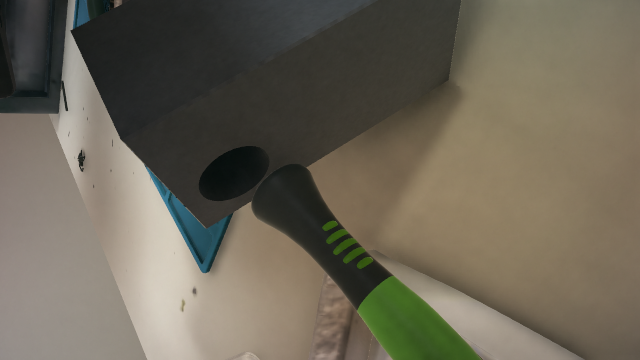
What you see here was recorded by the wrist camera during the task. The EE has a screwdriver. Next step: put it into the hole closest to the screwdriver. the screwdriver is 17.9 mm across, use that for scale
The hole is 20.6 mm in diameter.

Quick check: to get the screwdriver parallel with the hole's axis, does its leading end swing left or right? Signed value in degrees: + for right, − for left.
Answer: +8
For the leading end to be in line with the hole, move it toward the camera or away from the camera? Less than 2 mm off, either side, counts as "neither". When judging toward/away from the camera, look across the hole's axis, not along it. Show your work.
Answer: Leading end at (276, 186), hole at (235, 174)
Gap along the axis ≈ 10.7 mm
Pushed straight in, it lands at (257, 158)
Its miss has a component of 2.2 px toward the camera
Scale that way ≈ 2.18 px/mm
Offset = 2.2 / 2.18 = 1.0 mm
Answer: neither
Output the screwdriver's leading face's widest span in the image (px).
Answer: 67 px
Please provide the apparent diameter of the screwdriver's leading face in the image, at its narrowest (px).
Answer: 34 px
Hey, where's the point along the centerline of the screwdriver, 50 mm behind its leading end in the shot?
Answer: (419, 340)
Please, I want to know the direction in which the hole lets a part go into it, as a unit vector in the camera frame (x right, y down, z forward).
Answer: [-0.52, -0.70, 0.48]
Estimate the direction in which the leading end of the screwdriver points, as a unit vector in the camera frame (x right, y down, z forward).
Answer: [-0.64, -0.63, 0.45]
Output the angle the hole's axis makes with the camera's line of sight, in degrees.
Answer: 54 degrees
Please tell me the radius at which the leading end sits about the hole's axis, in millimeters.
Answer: 7.3 mm
